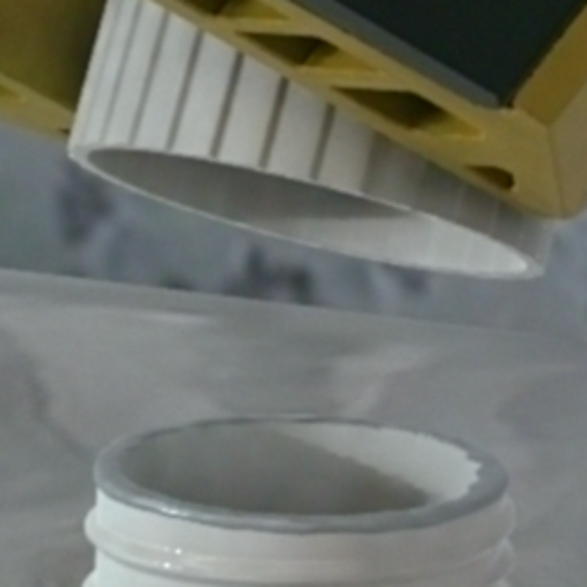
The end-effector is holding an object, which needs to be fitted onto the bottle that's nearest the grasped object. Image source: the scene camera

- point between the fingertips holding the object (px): [433, 159]
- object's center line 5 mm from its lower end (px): [320, 155]
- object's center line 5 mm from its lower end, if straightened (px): [307, 154]
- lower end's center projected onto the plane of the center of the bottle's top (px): [298, 465]

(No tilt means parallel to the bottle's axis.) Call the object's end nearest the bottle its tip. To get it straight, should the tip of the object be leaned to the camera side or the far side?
Lean it 21° to the far side.

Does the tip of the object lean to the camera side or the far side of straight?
It leans to the camera side, by 21°.
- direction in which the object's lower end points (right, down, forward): [-0.24, 0.96, -0.12]
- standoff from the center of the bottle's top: 22 mm
